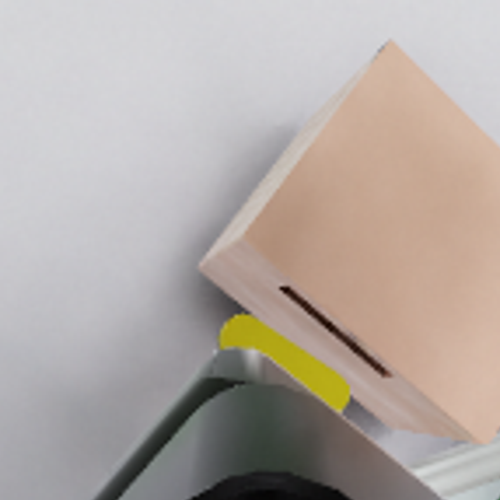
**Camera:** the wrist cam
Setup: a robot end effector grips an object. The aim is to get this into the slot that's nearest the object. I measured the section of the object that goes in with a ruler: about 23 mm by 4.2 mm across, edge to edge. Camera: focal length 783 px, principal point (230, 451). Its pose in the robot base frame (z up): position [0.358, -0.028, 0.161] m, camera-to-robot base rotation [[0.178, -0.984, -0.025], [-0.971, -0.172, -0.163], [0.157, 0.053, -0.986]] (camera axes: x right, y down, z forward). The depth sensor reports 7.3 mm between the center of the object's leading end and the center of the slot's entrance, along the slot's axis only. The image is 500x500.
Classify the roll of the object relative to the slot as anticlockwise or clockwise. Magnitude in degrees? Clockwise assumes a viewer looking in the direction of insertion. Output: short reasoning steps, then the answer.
Across its leading end, its midline runs from (242, 309) to (351, 385)
Matched to the slot, that would run from (245, 307) to (347, 387)
So it's rolled about 7° anticlockwise
So: anticlockwise, 7°
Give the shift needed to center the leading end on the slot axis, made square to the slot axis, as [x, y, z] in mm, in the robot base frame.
[-2.0, -4.0, -5.1]
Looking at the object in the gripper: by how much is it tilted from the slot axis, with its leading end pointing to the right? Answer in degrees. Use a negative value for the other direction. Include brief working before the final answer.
Leading end at (297, 348)
10 mm back along its center line: (265, 398)
If it were straight, that would be at (260, 398)
The difference has a component of 4.7 px to the right
At about 6.37 px/mm, that's 4.7 / 6.37 = 0.7 mm
Its rear end leans asin(0.7 / 10) = 4° that way, so its leading end points to the left
So: -4
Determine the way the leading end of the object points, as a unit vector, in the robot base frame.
[0.89, -0.40, -0.19]
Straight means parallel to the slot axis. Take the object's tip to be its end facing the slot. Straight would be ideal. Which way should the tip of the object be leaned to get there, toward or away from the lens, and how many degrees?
Toward the lens, 11°
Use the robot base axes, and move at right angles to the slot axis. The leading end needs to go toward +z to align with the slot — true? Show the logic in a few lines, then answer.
Move to the right ≈ 3.6 mm, along [-0.45, -0.88, 0.16]
Move away from the viewer ≈ 5.8 mm, along [-0.07, -0.14, -0.99]
z: 3.6 × 0.16 + 5.8 × -0.99 = -5.2 mm
So: no
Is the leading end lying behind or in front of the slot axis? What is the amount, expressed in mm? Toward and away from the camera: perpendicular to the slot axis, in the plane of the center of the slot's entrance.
Hard to tell from this view: somewhere between 8.0 mm in front and 2.0 mm behind. A closer look or another angle would help.
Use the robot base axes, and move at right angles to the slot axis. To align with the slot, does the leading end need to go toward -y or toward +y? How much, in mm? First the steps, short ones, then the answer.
Move to the right ≈ 3.6 mm, along [-0.45, -0.88, 0.16]
Move away from the viewer ≈ 5.8 mm, along [-0.07, -0.14, -0.99]
y: 3.6 × -0.88 + 5.8 × -0.14 = -4.0 mm
So: -y, 4.0 mm
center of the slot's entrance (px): (336, 332)
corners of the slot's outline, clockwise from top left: (277, 287), (286, 284), (395, 376), (382, 376)
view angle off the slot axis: 76°
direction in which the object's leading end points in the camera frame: [0.52, -0.82, 0.23]
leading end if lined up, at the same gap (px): (310, 367)
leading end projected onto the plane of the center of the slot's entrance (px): (324, 311)
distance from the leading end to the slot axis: 6.8 mm
